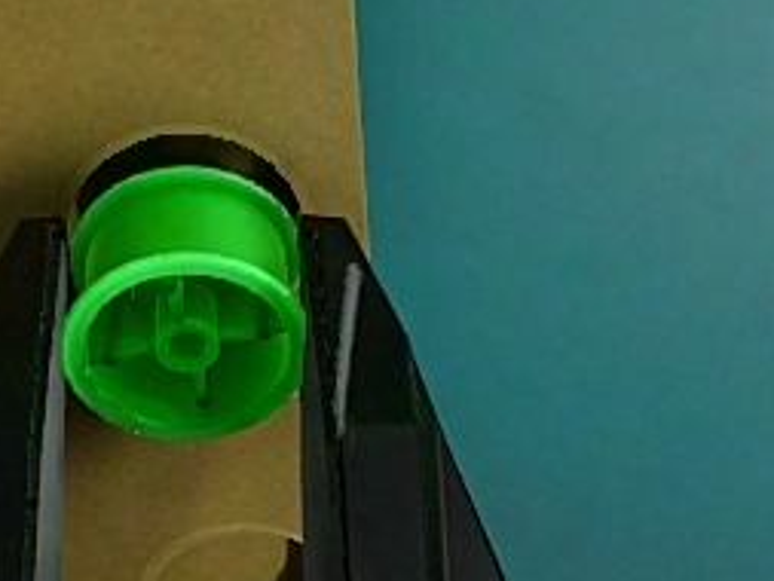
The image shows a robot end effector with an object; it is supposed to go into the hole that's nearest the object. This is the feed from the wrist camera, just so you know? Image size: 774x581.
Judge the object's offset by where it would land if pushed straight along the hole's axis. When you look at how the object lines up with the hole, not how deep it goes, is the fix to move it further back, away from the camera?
No
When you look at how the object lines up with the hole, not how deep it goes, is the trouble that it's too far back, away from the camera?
Yes
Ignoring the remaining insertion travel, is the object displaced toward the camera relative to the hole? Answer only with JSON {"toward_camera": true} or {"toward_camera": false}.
{"toward_camera": false}
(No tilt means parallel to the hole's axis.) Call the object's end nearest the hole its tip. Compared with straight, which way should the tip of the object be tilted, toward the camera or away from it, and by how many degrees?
Away from the camera, 5°
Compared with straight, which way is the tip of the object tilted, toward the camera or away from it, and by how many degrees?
Toward the camera, 5°
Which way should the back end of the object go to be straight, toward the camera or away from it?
Toward the camera, by 5°.
